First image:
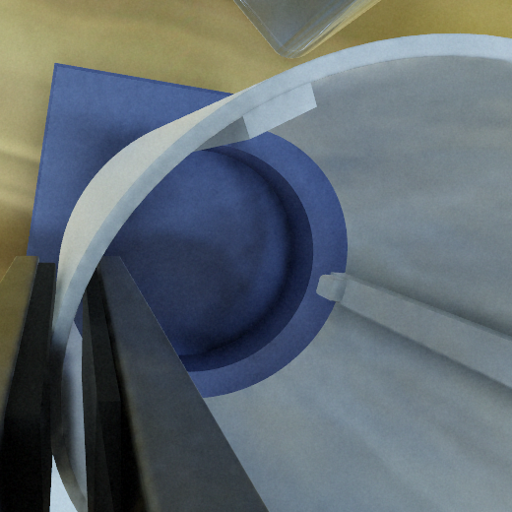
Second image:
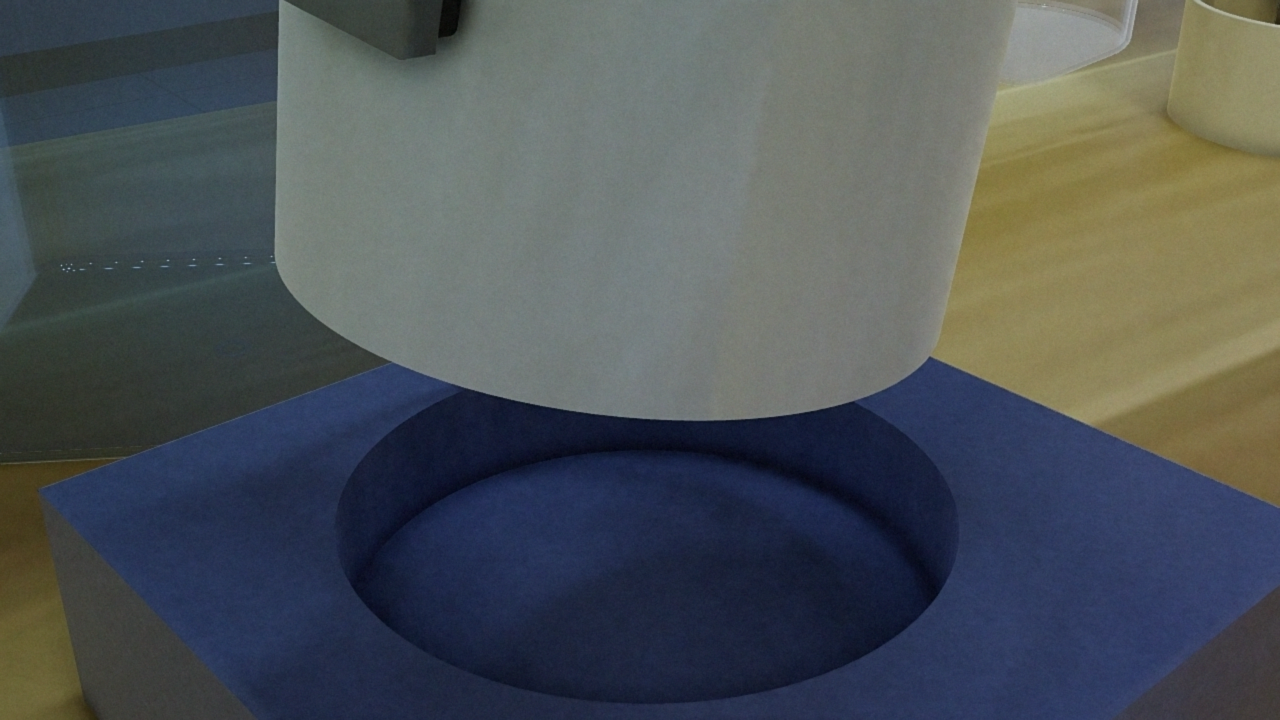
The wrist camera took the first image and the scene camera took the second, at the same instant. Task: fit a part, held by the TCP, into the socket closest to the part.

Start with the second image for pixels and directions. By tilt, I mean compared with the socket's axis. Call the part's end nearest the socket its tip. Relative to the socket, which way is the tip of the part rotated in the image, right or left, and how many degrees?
Left, 7 degrees
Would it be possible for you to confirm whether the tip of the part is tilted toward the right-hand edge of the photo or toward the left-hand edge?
It is tilted toward the left-hand edge.
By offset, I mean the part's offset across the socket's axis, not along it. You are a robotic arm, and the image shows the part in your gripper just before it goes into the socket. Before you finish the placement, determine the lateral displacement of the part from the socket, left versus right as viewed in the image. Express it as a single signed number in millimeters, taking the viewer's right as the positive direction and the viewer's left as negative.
-4 mm
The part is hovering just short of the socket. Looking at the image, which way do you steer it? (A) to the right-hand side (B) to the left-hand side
A
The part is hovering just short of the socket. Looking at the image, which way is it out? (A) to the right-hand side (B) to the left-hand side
B
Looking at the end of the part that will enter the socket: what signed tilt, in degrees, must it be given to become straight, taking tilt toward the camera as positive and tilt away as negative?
-2°
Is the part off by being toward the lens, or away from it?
Toward the lens, 1 mm.
